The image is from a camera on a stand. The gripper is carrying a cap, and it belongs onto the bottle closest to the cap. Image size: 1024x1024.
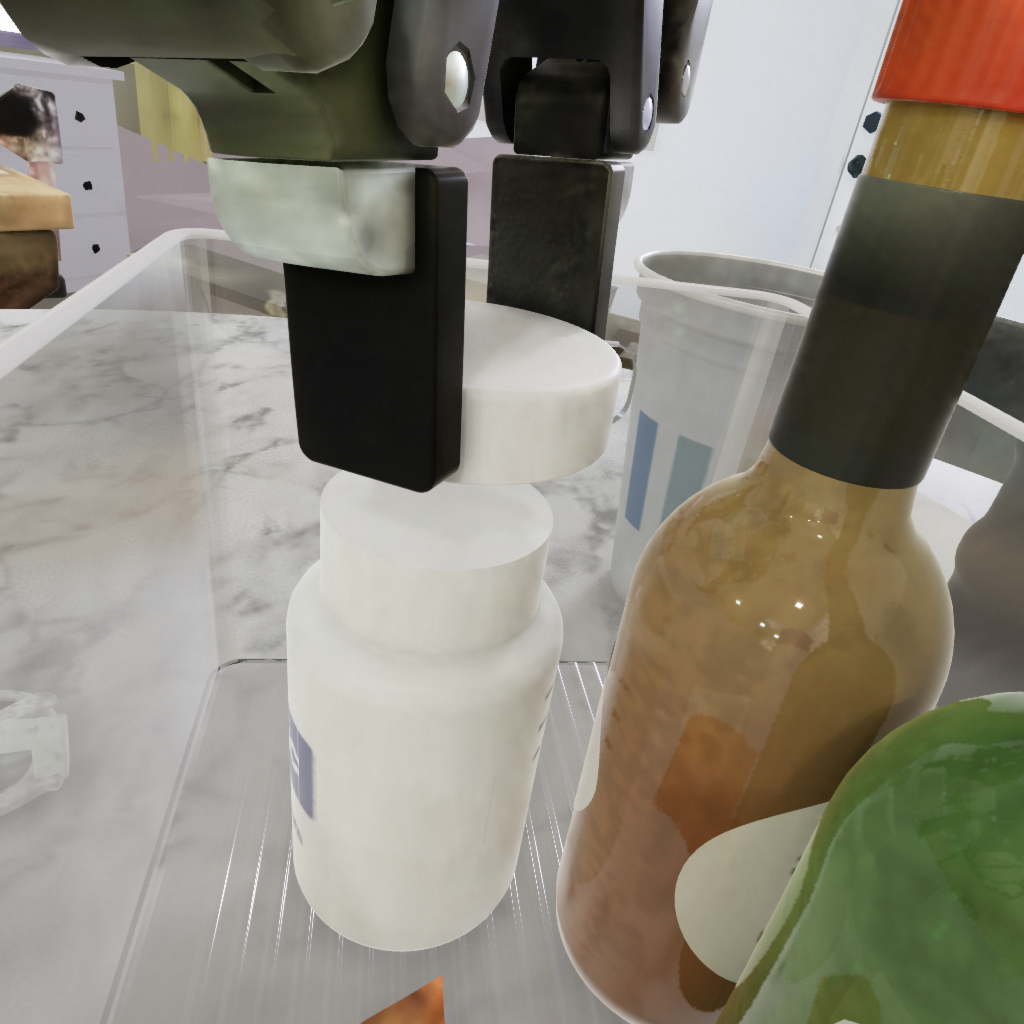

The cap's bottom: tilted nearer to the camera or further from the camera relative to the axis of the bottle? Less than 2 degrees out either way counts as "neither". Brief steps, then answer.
If it were straight, the cap would be seen about 68° from end-on
It's seen about 67° from end-on
Its back end leans 68 - 67 = 1° nearer to the camera, so its bottom points further from the camera
=> neither
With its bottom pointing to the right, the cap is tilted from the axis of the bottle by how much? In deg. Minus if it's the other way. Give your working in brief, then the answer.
Bottom at [465, 419]
10 mm back along its center line: [471, 359]
If it were straight, that would be at [472, 359]
The difference has a component of 0.3 px to the left
At about 6.43 px/mm, that's 0.3 / 6.43 = 0.0 mm
Its back end leans asin(0.0 / 10) = 0° that way
=> 0
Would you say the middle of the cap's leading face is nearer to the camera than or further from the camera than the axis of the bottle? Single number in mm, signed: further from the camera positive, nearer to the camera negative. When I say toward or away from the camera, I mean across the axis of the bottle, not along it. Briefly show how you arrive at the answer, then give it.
Bottom at [465, 419], bottle at [439, 503]
Gap along the axis ≈ 17.0 mm
Pushed straight on, it lands at [455, 509]
Its miss has a component of 4.6 px nearer to the camera
Scale that way ≈ 2.8 px/mm
Offset = 4.6 / 2.8 = 1.6 mm
=> -1.6
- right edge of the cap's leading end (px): [607, 434]
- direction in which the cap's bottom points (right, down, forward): [-0.13, 0.86, 0.49]
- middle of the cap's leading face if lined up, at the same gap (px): [448, 413]
